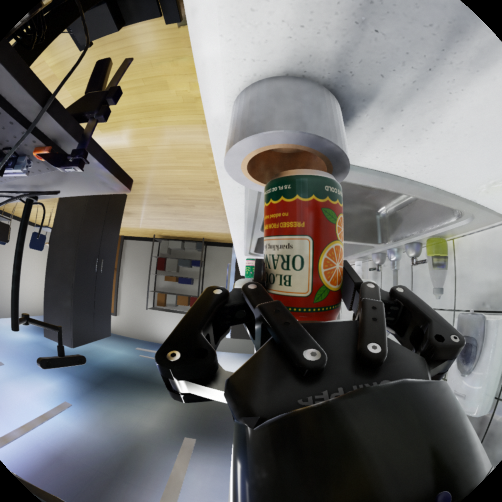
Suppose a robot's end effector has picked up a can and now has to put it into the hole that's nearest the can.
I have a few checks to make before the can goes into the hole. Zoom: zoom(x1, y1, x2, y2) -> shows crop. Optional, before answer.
zoom(140, 140, 410, 410)
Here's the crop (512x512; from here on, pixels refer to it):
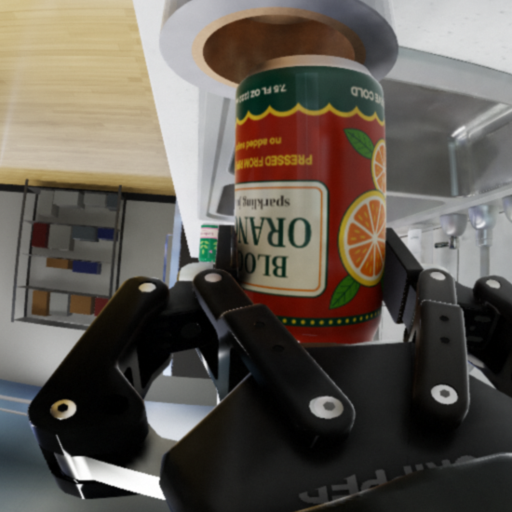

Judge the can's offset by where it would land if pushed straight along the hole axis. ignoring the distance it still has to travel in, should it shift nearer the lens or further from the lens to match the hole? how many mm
further from the lens, 5.1 mm

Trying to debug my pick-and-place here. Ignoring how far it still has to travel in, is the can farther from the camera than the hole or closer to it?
Closer

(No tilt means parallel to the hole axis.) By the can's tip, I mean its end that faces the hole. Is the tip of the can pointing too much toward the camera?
Yes

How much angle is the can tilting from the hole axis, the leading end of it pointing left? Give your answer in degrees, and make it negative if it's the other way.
1.4

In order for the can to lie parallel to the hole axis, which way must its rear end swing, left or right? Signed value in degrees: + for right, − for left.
-1.4

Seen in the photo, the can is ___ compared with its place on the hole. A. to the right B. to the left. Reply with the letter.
A

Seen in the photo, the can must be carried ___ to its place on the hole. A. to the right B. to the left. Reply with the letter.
B
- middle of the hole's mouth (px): [278, 58]
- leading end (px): [308, 75]
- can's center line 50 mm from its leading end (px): [310, 202]
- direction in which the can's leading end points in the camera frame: [0.02, -1.00, 0.00]
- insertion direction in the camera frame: [0.07, -0.98, 0.16]
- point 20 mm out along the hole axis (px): [278, 101]
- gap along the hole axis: 10.4 mm
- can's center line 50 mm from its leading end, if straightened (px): [308, 199]
